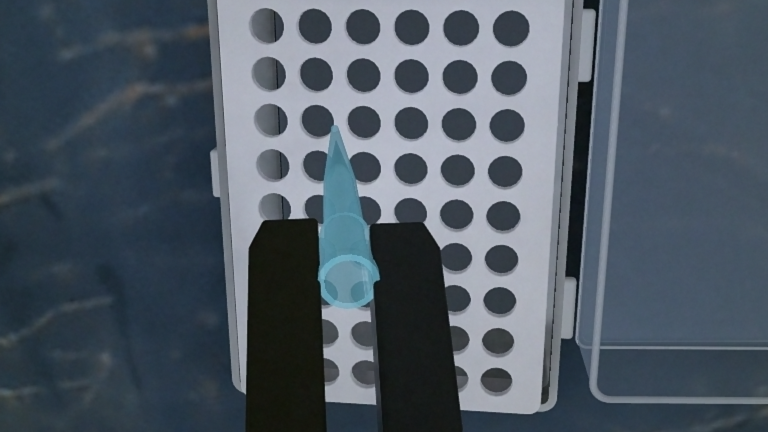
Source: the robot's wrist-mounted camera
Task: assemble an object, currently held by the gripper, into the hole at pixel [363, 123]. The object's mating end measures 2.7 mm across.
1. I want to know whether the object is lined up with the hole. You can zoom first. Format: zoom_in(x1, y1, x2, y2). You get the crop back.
zoom_in(260, 30, 400, 170)
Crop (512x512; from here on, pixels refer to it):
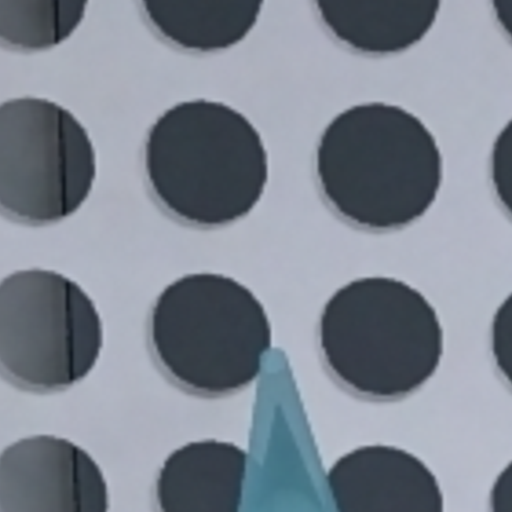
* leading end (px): [273, 359]
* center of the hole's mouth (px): [378, 340]
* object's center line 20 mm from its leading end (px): [285, 480]
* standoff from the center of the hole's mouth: 4 mm
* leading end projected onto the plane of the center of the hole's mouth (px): [284, 345]
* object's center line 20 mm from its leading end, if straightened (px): [209, 444]
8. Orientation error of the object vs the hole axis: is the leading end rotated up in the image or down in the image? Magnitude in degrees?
up, 5.9°
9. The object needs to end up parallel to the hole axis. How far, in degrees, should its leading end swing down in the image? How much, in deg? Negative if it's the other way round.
5.9
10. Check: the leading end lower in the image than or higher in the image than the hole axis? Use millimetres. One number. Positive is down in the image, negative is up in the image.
0
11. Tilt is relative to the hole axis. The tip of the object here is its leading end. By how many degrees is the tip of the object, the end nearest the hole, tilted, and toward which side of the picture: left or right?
11.7° to the left
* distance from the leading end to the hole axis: 6 mm
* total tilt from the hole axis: 13.1°
